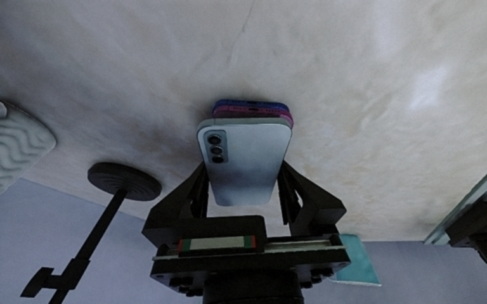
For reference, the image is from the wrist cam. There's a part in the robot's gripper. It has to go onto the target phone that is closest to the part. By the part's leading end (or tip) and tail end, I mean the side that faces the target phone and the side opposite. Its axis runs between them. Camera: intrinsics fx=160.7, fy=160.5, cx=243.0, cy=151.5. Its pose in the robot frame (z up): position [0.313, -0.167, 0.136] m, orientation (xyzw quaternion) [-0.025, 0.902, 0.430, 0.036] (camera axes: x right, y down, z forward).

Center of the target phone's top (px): [249, 163]
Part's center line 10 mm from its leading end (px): [243, 180]
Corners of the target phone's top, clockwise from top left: [209, 109], [297, 115], [270, 193], [223, 189]
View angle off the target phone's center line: 55 deg
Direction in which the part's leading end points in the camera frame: [-0.05, -0.77, 0.64]
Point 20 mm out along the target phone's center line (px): [247, 178]
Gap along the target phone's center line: 17.4 mm
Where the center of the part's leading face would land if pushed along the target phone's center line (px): [244, 159]
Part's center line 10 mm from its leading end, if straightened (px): [242, 180]
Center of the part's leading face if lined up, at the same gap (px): [247, 176]
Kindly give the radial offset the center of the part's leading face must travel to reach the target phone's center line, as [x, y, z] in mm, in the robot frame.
[-5.4, 7.9, 0.0]
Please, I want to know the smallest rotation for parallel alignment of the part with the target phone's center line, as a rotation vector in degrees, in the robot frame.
[-1, 8, 0]
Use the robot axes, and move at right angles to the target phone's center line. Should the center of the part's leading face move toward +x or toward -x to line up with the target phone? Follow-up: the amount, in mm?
-x, 5.4 mm
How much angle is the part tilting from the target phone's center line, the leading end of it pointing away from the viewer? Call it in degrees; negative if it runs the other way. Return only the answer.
1
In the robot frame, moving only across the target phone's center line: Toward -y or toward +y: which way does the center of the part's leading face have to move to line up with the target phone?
+y
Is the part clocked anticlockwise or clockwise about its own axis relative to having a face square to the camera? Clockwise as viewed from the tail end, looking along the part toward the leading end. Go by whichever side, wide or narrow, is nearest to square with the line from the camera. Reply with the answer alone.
Clockwise
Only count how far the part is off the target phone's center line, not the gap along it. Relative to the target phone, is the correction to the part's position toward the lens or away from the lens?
Away from the lens
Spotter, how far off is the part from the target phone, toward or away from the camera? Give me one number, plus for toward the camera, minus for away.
+7.8 mm
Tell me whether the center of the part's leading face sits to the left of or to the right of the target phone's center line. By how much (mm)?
Left, 5.6 mm
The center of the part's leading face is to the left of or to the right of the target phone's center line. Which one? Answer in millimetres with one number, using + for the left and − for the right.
5.6
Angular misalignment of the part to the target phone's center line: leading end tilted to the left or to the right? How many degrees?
Left, 8 deg
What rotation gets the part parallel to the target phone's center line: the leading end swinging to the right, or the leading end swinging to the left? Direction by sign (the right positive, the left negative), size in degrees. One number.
8
